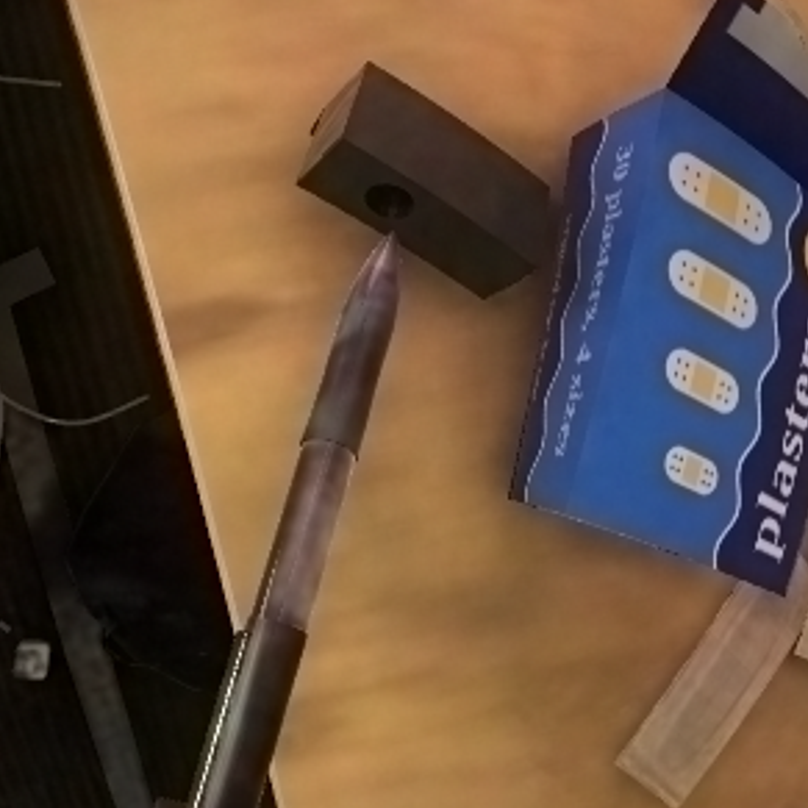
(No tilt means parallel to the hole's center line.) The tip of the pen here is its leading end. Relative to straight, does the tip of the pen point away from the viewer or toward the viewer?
toward

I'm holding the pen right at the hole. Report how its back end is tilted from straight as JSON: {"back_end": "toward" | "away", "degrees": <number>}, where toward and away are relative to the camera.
{"back_end": "away", "degrees": 4}

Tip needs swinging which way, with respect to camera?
Away from the camera.

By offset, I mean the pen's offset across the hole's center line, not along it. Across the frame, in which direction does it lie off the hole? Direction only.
right

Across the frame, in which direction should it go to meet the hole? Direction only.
left
